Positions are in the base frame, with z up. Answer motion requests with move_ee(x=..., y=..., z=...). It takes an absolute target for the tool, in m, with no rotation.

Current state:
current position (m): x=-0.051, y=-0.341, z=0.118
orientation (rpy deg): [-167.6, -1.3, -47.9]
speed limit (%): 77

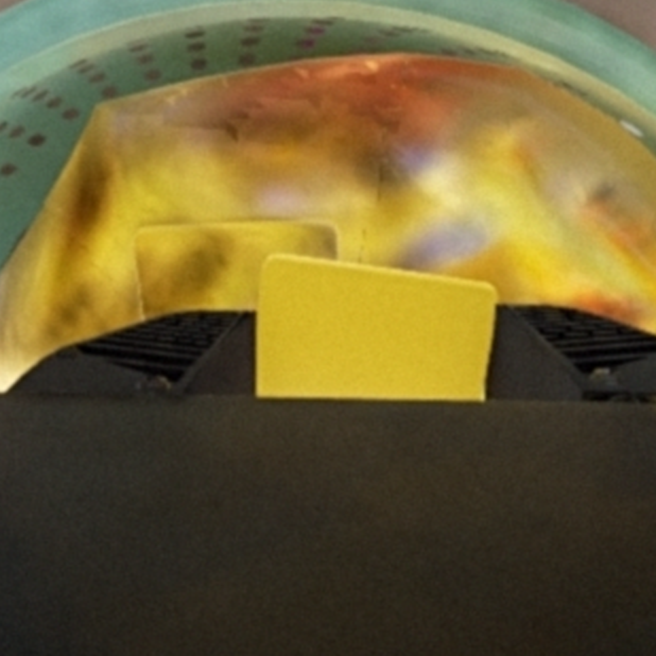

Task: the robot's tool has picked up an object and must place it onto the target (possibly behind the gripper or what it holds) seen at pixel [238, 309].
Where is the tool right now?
x=-0.051, y=-0.341, z=0.118
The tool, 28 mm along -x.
move_ee(x=-0.079, y=-0.341, z=0.118)
